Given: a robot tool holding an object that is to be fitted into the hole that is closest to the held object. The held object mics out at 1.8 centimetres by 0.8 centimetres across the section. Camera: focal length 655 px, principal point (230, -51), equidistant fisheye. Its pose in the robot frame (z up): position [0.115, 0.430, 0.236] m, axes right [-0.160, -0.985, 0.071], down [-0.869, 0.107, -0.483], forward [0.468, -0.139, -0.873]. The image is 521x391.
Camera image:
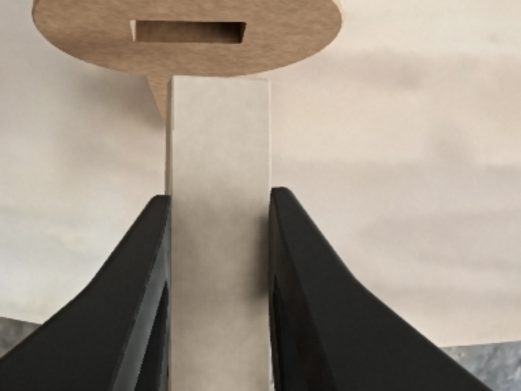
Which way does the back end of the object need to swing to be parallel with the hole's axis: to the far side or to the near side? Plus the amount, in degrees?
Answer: 7 deg to the near side
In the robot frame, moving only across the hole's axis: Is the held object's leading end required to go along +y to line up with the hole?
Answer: Yes
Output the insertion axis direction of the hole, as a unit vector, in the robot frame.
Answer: [0.99, -0.15, 0.00]
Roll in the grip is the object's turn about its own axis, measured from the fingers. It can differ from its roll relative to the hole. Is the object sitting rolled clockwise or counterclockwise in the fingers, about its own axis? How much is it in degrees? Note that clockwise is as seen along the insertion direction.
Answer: 11 deg clockwise
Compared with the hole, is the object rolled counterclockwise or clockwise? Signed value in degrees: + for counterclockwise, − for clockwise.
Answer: -8
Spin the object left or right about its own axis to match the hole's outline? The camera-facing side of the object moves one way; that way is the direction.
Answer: Left
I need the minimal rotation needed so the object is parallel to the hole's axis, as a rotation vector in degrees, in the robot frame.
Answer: [1, 7, 0]
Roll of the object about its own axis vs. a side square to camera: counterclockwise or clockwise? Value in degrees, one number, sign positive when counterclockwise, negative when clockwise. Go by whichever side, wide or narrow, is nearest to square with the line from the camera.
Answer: -11
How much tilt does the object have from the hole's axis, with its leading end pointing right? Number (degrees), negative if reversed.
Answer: 1
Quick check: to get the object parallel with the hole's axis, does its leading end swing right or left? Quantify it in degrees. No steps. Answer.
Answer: 1 deg left
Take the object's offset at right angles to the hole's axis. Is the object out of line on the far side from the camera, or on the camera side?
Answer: On the far side from the camera, 1.9 mm.
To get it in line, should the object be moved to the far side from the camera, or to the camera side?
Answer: To the camera side, 1.9 mm.
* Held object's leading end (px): (217, 80)
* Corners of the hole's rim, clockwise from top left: (129, 19), (246, 22), (241, 43), (133, 41)
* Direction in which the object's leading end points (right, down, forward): [0.00, -0.93, 0.37]
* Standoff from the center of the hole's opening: 8.8 mm
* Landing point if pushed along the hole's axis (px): (217, 36)
